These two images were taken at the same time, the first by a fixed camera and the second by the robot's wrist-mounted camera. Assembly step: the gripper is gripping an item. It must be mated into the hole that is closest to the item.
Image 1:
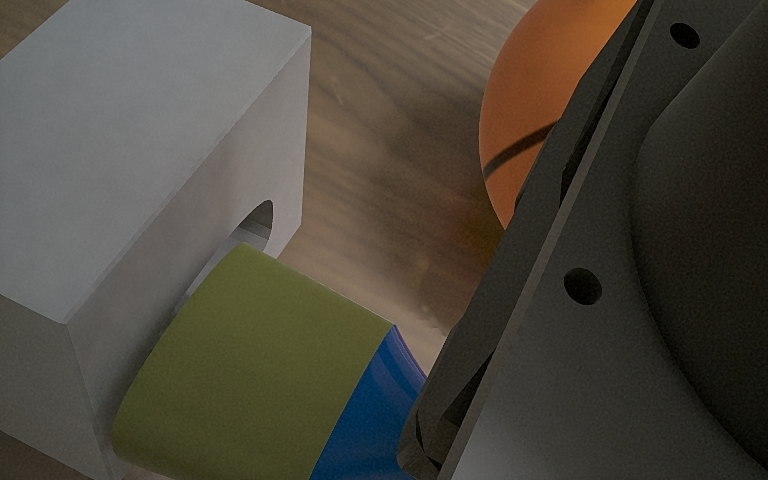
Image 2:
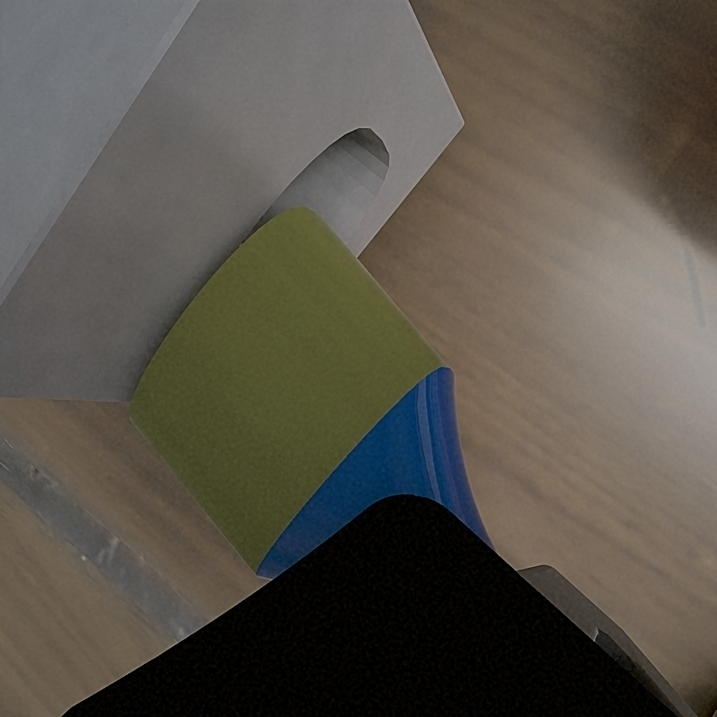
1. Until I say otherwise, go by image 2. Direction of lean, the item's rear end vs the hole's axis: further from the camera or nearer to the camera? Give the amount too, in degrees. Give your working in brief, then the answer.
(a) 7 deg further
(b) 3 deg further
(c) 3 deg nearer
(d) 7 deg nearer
If it were straight, the item would be seen about 56° from end-on
It's seen about 53° from end-on
Its rear end leans 56 - 53 = 3° nearer to the camera, so its leading end points further from the camera
Final answer: c

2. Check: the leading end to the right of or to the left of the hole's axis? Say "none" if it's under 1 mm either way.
Left

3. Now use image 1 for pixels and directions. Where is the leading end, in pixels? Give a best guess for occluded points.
(187, 345)

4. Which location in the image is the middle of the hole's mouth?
(213, 293)

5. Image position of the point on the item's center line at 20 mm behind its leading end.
(272, 381)

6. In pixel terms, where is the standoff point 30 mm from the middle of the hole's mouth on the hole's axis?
(330, 348)

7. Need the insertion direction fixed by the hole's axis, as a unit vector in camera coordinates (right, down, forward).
[-0.90, -0.40, 0.18]

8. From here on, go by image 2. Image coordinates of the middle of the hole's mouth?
(292, 251)

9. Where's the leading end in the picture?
(233, 327)

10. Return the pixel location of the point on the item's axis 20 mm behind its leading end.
(295, 396)

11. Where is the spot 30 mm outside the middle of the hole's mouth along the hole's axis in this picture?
(394, 348)

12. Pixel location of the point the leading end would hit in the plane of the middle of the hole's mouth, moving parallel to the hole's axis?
(220, 312)

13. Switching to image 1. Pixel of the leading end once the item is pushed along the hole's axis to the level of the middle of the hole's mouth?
(168, 335)

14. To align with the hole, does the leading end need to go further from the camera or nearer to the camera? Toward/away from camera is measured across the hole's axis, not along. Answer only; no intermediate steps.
Further

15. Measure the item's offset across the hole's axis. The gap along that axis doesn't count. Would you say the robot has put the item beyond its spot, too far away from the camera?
No
